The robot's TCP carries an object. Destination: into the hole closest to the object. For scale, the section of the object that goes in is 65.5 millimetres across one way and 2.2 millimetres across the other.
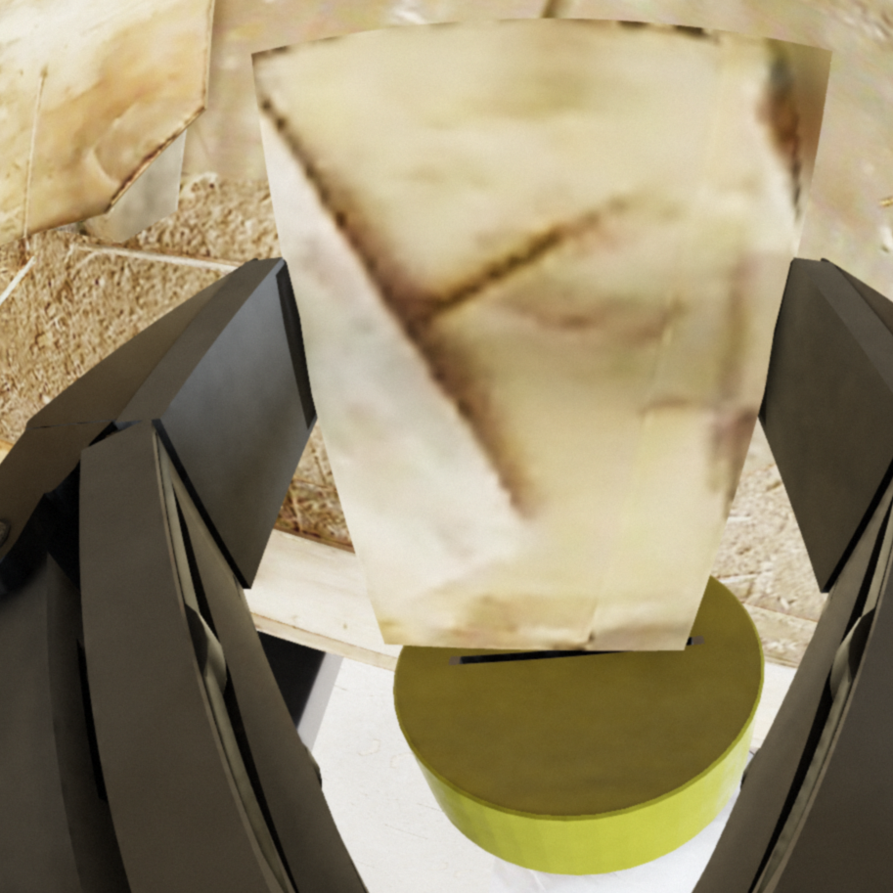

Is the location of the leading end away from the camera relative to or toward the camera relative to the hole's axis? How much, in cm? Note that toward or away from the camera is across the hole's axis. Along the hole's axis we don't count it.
3.20 cm toward
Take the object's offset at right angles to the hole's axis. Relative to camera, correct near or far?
Far
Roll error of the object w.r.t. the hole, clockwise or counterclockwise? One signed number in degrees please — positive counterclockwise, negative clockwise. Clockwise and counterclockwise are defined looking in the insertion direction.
+0.8
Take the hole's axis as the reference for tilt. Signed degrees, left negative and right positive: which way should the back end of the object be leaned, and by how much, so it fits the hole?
-8.1°
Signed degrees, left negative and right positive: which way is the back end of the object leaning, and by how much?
+8.1°
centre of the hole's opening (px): (575, 652)
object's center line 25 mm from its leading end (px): (536, 546)
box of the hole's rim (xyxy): [459, 637, 693, 664]
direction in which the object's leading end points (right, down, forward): [-0.02, 0.83, 0.56]
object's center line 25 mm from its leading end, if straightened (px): (516, 547)
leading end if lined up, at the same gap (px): (562, 547)
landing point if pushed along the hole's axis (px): (554, 750)
